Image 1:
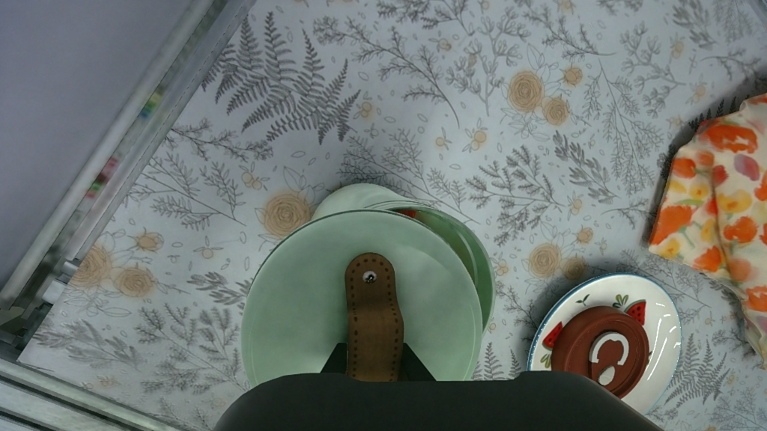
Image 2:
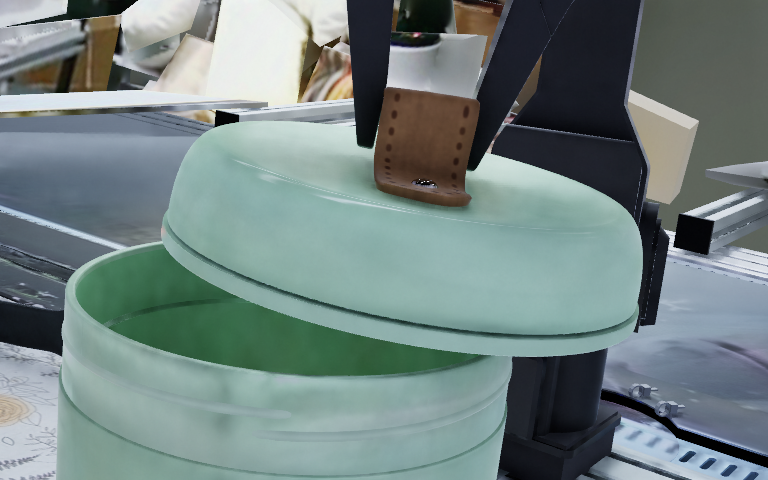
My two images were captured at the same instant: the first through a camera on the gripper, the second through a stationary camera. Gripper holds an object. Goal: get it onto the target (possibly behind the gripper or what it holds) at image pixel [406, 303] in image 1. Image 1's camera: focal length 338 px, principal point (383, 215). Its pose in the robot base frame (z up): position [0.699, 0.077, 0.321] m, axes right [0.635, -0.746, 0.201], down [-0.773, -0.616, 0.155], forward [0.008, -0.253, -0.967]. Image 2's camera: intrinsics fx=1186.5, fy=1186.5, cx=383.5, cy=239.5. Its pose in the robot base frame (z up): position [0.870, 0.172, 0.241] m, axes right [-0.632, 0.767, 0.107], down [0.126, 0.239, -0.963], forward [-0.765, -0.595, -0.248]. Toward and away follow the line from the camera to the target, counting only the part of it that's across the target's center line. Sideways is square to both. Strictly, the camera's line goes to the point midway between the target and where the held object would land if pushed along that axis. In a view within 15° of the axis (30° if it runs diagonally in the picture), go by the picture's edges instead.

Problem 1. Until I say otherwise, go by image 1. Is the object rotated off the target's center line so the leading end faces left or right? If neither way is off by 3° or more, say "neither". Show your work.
Leading end at (364, 320)
30 mm back along its center line: (368, 355)
If it were straight, that would be at (374, 353)
The difference has a component of 5.7 px left
At about 2.5 px/mm, that's 5.7 / 2.5 = 2.3 mm
Its tail end leans asin(2.3 / 30) = 4° that way, so its leading end points right
Answer: Right
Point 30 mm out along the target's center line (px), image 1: (424, 330)
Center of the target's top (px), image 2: (295, 295)
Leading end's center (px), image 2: (399, 268)
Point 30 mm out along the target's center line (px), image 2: (306, 170)
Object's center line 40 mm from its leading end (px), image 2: (432, 102)
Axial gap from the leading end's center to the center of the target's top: 8.3 mm
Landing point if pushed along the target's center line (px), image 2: (395, 301)
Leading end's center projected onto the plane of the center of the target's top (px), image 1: (361, 313)
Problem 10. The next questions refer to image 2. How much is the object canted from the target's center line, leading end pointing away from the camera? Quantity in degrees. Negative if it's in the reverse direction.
-1
